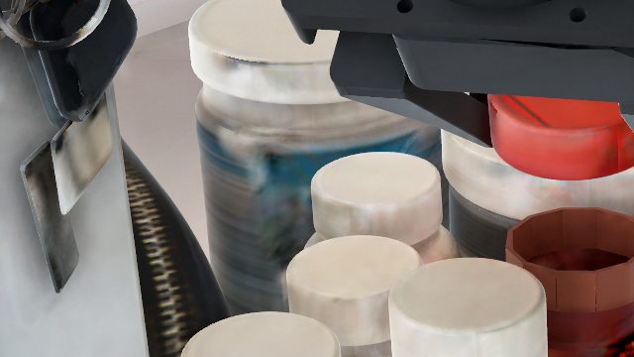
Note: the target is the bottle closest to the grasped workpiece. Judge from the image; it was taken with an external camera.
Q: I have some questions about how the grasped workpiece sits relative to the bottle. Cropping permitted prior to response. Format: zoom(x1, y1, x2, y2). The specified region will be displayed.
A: zoom(314, 37, 634, 357)
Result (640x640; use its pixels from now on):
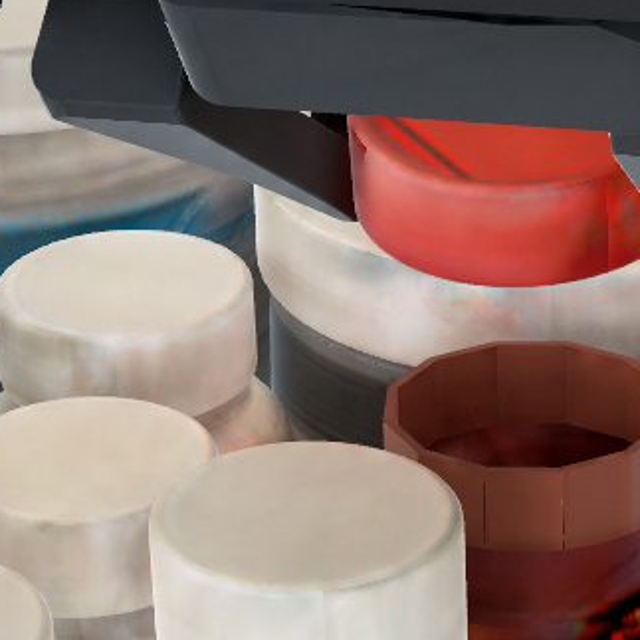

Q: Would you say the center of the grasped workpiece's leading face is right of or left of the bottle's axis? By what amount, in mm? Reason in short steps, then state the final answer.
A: Lower end at [525, 197], bottle at [527, 404]
Gap along the axis ≈ 32.2 mm
Pushed straight on, it lands at [529, 406]
Its miss has a component of 1.4 px right
Scale that way ≈ 7.16 px/mm
Offset = 1.4 / 7.16 = 0.2 mm
Final answer: 0.2 mm right

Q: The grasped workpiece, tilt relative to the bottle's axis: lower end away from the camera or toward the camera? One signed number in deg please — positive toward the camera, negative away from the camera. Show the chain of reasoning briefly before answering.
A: Lower end at [525, 197]
10 mm back along its center line: [521, 135]
If it were straight, that would be at [524, 131]
The difference has a component of 3.9 px toward the camera
At about 2.91 px/mm, that's 3.9 / 2.91 = 1.3 mm
Its rear end leans asin(1.3 / 10) = 7° that way, so its lower end points away from the camera
Final answer: -7

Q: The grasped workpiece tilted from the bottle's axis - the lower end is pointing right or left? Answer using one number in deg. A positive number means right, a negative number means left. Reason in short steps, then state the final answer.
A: Lower end at [525, 197]
10 mm back along its center line: [521, 135]
If it were straight, that would be at [524, 131]
The difference has a component of 2.3 px left
At about 7.42 px/mm, that's 2.3 / 7.42 = 0.3 mm
Its rear end leans asin(0.3 / 10) = 2° that way, so its lower end points right
Final answer: 2

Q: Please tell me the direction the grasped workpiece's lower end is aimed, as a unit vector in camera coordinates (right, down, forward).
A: [0.12, 0.84, 0.54]
